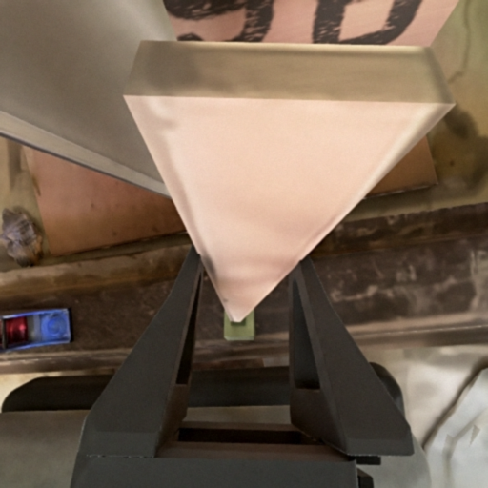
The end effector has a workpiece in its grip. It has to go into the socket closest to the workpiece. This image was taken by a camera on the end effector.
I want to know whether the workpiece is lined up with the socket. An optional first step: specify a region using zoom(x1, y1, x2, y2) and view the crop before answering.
zoom(190, 250, 290, 350)
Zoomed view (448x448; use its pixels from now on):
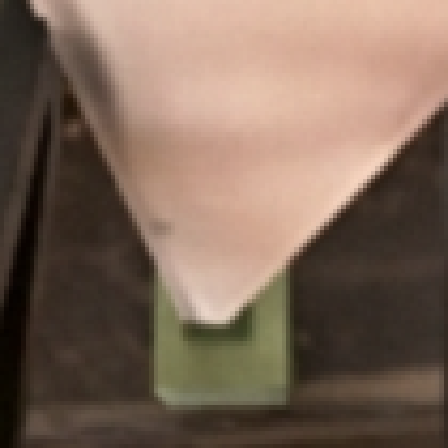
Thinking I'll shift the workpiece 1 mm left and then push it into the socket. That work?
Not yet. That move goes the wrong way. Swing the workpiece's back end 5° left and 3° down in the image, pivoting on its leading end. Roll it 3° counterclockwise, as seen from its back end. Move the workpiece 1 mm right. Then guide it straight in.
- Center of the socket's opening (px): (216, 297)
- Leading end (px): (207, 277)
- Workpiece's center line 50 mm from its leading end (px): (219, 208)
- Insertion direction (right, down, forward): [0.02, 0.39, 0.92]
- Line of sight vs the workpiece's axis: 12°
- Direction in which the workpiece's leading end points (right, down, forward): [-0.07, 0.43, 0.90]
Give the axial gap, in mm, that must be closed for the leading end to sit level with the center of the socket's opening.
Hard to tell when looking along the axis: about 19 to 48 mm. A side view would help.
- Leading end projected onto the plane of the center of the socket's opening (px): (213, 299)
